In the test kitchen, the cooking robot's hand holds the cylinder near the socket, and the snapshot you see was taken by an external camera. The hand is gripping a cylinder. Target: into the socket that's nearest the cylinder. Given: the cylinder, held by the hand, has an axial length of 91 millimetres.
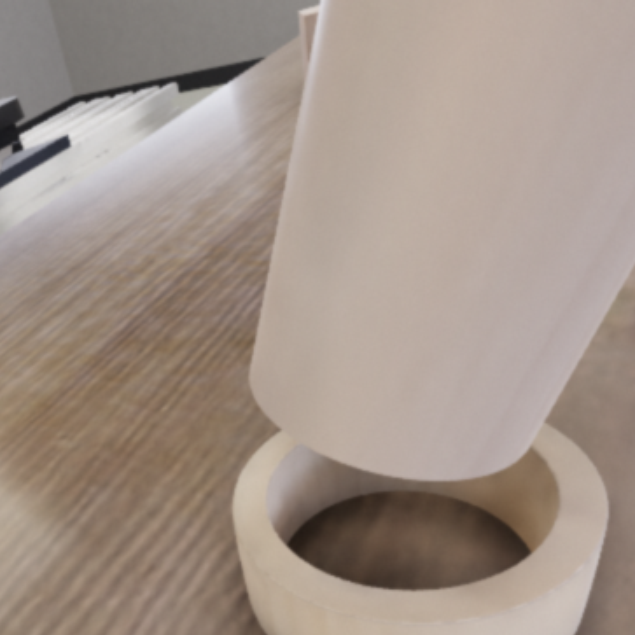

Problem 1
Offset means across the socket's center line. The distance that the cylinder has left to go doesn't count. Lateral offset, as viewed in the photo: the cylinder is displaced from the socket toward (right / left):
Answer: Left

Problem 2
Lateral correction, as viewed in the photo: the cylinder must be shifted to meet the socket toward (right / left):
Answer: Right

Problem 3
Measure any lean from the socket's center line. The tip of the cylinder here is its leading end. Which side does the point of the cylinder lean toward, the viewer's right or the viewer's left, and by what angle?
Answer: The viewer's left, 17°

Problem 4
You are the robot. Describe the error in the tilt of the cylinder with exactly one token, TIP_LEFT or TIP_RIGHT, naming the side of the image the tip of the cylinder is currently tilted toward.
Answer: TIP_LEFT
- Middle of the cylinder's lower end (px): (385, 392)
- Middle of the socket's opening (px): (401, 487)
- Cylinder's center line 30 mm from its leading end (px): (500, 76)
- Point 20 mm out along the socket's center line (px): (403, 341)
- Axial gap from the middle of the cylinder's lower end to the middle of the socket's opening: 13.4 mm
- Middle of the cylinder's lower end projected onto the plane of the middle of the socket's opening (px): (386, 483)
